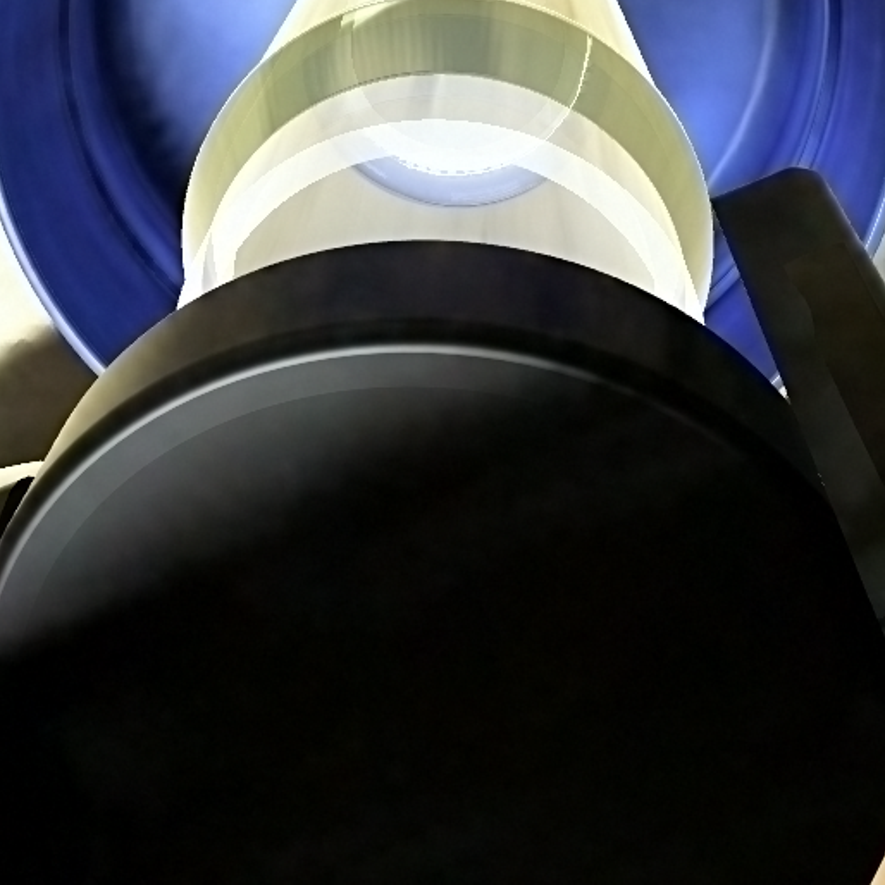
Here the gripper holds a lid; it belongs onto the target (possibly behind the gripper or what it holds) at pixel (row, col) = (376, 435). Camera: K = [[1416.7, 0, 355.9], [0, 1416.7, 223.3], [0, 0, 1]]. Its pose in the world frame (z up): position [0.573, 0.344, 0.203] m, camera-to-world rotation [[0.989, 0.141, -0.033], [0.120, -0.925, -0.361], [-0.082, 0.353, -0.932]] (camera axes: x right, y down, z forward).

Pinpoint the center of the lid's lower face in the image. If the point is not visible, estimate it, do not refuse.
[433, 625]
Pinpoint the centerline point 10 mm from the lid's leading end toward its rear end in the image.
[425, 741]
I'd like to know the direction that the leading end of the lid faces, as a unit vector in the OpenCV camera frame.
[0.09, -0.36, 0.93]
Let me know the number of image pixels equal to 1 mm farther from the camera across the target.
11.9
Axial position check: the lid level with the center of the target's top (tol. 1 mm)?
no
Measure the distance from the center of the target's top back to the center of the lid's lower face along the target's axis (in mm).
24.8 mm
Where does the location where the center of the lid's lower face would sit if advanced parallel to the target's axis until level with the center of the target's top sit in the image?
[443, 424]
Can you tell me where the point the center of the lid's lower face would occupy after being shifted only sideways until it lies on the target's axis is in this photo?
[423, 567]
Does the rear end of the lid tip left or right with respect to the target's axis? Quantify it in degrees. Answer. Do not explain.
left, 1 degree
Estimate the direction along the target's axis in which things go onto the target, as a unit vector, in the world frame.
[0.00, 0.00, -1.00]
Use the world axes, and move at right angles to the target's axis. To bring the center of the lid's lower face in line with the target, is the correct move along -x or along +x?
-x
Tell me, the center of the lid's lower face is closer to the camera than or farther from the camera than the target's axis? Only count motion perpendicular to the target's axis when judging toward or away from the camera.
farther
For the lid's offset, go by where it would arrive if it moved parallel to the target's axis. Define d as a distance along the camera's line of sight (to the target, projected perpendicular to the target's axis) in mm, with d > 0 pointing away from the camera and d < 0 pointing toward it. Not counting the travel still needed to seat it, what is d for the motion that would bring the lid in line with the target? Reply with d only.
-4.0
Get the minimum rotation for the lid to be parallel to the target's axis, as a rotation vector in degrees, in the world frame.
[0, 1, 0]
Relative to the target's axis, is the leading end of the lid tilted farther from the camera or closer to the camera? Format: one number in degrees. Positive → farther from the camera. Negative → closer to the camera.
0
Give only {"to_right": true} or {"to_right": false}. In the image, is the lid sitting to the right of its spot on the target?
{"to_right": true}
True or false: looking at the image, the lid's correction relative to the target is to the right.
False
